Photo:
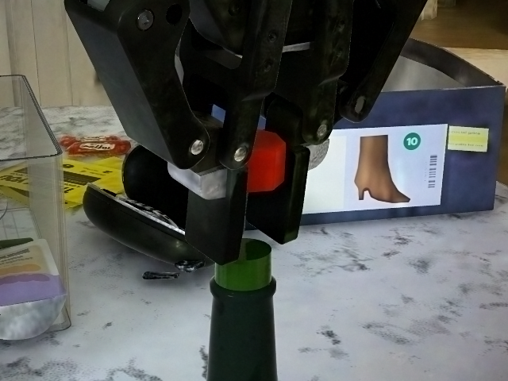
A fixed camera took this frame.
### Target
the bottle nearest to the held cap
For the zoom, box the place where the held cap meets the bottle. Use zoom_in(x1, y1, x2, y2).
zoom_in(180, 140, 350, 310)
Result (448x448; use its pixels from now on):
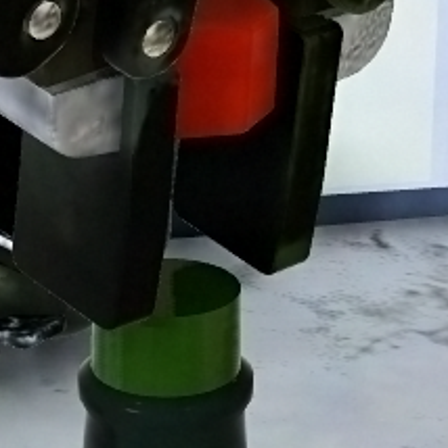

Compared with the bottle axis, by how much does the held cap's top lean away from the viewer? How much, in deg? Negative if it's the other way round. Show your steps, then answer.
If it were straight, the held cap would be seen about 71° from end-on
It's seen about 67° from end-on
Its top leans 71 - 67 = 4° toward the viewer, so its bottom points away from the viewer
Answer: -4

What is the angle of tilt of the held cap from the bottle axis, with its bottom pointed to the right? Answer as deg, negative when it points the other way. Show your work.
Bottom at [179, 101]
10 mm back along its center line: [184, 30]
If it were straight, that would be at [179, 28]
The difference has a component of 5.0 px to the right
At about 7.75 px/mm, that's 5.0 / 7.75 = 0.6 mm
Its top leans asin(0.6 / 10) = 3° that way, so its bottom points to the left
Answer: -3

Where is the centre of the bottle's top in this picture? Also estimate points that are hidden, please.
[166, 286]

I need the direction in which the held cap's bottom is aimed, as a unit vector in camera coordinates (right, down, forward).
[-0.07, 0.91, 0.41]

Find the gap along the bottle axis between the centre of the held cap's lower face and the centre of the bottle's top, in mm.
27.0 mm

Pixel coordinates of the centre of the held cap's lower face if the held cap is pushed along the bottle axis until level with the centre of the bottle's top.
[179, 290]
